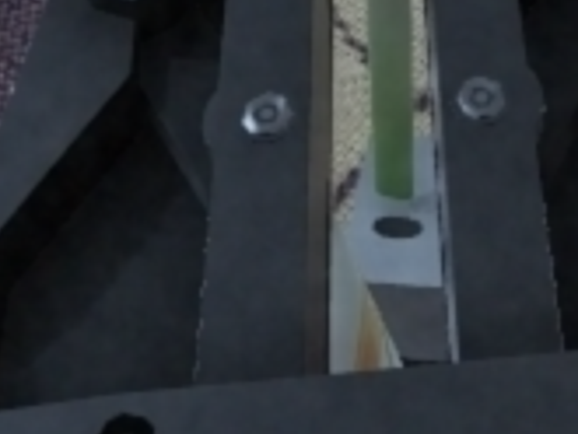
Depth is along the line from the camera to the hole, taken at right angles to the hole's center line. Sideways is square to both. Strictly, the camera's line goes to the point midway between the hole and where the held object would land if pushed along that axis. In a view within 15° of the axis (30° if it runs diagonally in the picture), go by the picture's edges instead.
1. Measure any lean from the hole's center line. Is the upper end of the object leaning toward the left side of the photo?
No

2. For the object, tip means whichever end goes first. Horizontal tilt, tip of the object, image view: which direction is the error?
Left

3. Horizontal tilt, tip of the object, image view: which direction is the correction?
Right

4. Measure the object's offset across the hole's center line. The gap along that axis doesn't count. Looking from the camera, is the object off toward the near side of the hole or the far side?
Far side
